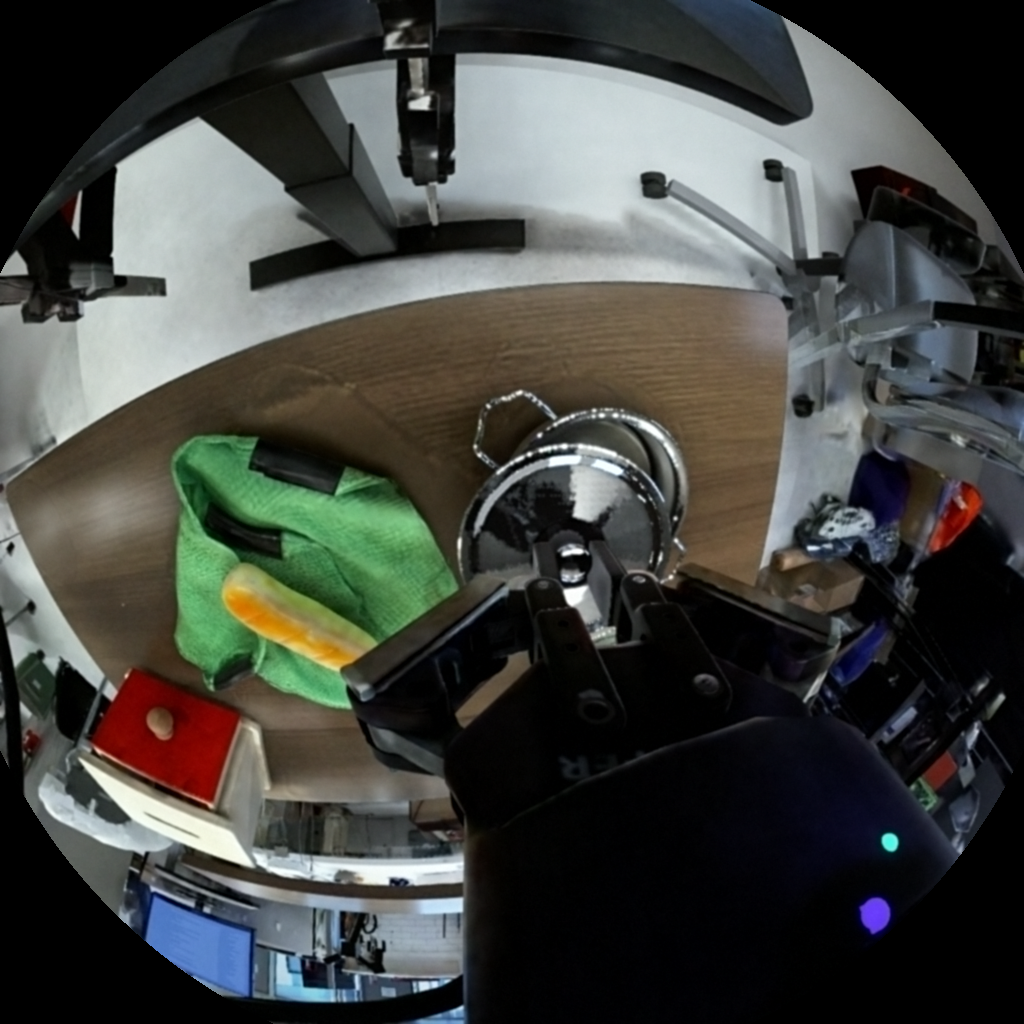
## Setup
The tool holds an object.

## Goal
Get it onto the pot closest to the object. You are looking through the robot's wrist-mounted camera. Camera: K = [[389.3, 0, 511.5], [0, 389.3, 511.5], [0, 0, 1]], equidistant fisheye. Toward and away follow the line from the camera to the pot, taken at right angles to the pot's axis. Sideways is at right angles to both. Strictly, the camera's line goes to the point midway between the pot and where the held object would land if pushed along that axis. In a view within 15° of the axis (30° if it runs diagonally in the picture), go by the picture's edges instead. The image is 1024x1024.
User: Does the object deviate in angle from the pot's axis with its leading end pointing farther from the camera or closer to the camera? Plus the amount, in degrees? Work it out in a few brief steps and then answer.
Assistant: Leading end at (568, 552)
10 mm back along its center line: (572, 562)
If it were straight, that would be at (574, 564)
The difference has a component of 3.6 px closer to the camera
At about 1.85 px/mm, that's 3.6 / 1.85 = 1.9 mm
Its rear end leans asin(1.9 / 10) = 11° that way, so its leading end points farther from the camera
Answer: Farther, 11°
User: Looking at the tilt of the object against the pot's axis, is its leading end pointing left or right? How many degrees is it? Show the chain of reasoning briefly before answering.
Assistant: Leading end at (568, 552)
10 mm back along its center line: (572, 562)
If it were straight, that would be at (574, 564)
The difference has a component of 0.7 px left
At about 2.34 px/mm, that's 0.7 / 2.34 = 0.3 mm
Its rear end leans asin(0.3 / 10) = 2° that way, so its leading end points right
Answer: Right, 2°
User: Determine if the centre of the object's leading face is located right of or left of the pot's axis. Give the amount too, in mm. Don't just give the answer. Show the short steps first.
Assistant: Leading end at (568, 552), pot at (601, 513)
Gap along the axis ≈ 12.6 mm
Pushed straight on, it lands at (560, 539)
Its miss has a component of 48.0 px left
Scale that way ≈ 2.1 px/mm
Offset = 48.0 / 2.1 = 22.9 mm
Answer: Left, 22.9 mm
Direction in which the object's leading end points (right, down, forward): [-0.02, -0.30, 0.95]
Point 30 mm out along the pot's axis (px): (626, 544)
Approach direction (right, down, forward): [-0.16, -0.43, 0.89]
